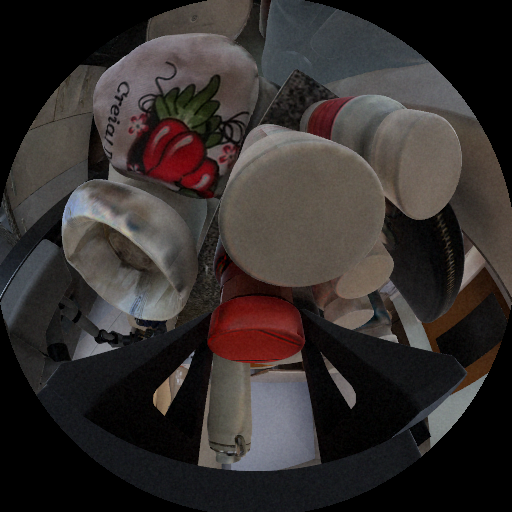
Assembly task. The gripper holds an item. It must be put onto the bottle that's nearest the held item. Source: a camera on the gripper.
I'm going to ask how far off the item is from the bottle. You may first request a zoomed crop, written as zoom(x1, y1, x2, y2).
zoom(160, 230, 320, 390)
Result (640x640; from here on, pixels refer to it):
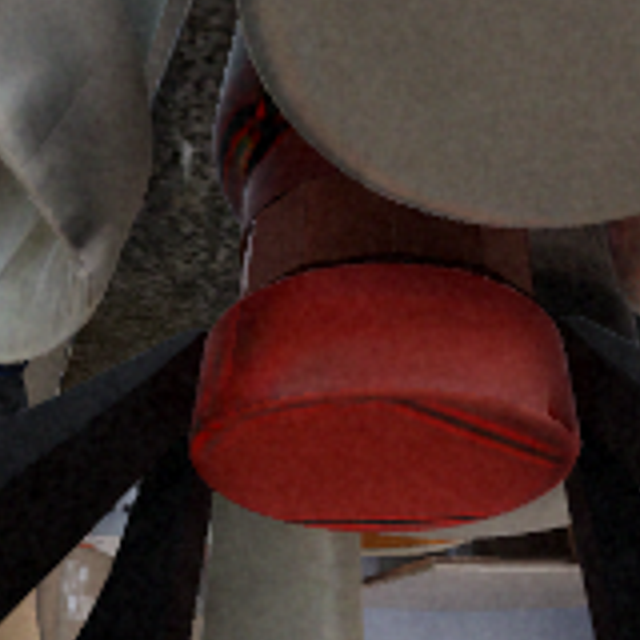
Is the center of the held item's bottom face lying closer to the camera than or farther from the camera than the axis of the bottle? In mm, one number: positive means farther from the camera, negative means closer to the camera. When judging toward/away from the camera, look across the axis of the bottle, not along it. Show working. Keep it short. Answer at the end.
Leading end at x=384, y=368, bottle at x=388, y=338
Gap along the axis ≈ 4.6 mm
Pushed straight on, it lands at x=383, y=338
Its miss has a component of 0.1 px farther from the camera
Scale that way ≈ 3.45 px/mm
Offset = 0.1 / 3.45 = 0.0 mm
Answer: 0.0
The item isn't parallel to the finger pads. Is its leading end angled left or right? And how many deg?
0°
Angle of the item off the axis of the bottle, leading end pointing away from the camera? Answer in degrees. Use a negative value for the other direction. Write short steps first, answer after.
If it were straight, the item would be seen about 64° from end-on
It's seen about 60° from end-on
Its back end leans 64 - 60 = 4° closer to the camera, so its leading end points farther from the camera
Answer: 4
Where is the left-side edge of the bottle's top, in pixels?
x=238, y=337
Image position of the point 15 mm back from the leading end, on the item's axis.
x=385, y=472
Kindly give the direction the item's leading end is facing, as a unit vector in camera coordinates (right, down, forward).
[-0.01, -0.63, 0.78]
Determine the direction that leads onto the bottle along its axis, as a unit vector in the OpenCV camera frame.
[-0.01, -0.68, 0.73]
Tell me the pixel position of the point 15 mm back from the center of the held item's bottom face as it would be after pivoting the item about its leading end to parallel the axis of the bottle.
x=385, y=475
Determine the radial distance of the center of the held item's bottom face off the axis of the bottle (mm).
0.6 mm
